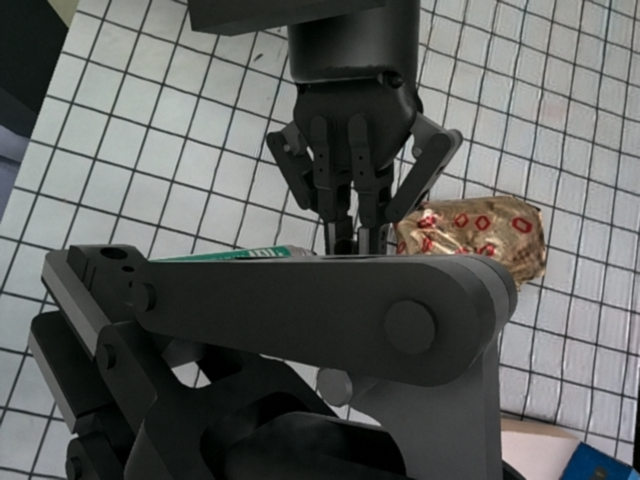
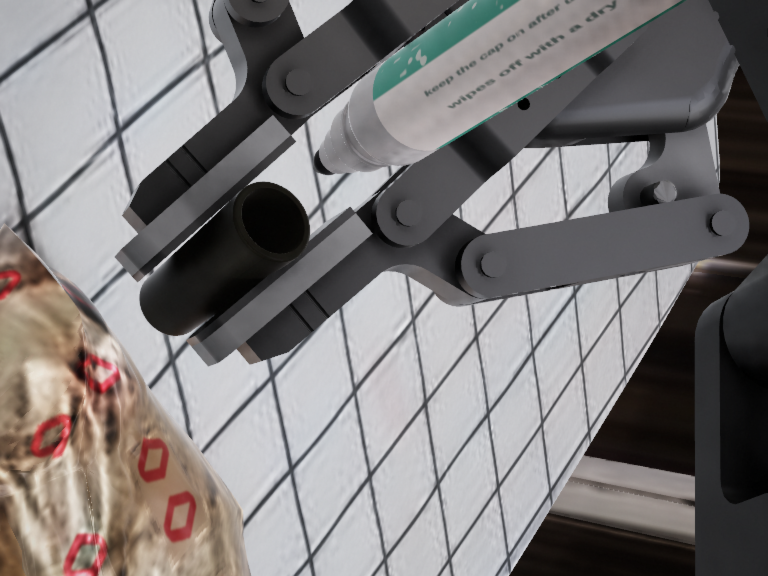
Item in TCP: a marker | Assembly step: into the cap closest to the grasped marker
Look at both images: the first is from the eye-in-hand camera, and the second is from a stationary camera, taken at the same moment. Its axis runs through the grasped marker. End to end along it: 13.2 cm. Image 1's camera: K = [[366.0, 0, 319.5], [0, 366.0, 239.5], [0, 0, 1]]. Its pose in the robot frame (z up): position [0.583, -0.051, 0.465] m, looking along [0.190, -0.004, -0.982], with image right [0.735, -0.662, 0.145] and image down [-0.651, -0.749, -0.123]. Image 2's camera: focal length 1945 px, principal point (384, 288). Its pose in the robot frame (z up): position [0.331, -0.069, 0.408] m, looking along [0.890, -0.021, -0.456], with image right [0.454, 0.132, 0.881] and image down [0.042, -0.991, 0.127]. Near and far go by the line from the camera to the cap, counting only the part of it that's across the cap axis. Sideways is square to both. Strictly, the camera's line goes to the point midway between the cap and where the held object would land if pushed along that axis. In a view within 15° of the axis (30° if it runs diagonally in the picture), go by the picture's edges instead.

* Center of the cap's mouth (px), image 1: (343, 248)
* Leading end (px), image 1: (316, 254)
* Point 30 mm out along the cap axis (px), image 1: (319, 243)
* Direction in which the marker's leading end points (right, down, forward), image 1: [0.51, -0.05, 0.86]
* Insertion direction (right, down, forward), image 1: [0.52, 0.12, 0.84]
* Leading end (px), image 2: (316, 168)
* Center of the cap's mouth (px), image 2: (273, 220)
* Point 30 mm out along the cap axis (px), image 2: (357, 152)
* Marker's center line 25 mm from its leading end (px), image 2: (383, 124)
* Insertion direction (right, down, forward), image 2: [-0.52, 0.36, 0.77]
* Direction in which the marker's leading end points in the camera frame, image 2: [-0.45, 0.23, 0.86]
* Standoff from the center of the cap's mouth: 27 mm
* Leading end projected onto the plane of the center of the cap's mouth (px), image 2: (242, 230)
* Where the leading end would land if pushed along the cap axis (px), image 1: (338, 258)

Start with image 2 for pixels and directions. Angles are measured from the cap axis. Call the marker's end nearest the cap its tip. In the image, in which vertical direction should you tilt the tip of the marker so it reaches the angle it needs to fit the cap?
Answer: Down

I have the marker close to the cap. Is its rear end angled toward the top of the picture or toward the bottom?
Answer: Bottom

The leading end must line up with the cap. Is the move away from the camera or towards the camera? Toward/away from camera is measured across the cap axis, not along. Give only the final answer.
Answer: Away

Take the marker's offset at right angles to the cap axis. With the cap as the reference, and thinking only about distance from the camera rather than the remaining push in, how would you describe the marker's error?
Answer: Closer to the camera than the target

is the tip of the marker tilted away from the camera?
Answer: yes

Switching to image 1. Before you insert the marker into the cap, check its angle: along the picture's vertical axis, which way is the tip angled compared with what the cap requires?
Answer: Up

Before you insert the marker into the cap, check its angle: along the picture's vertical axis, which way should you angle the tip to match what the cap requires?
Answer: Down
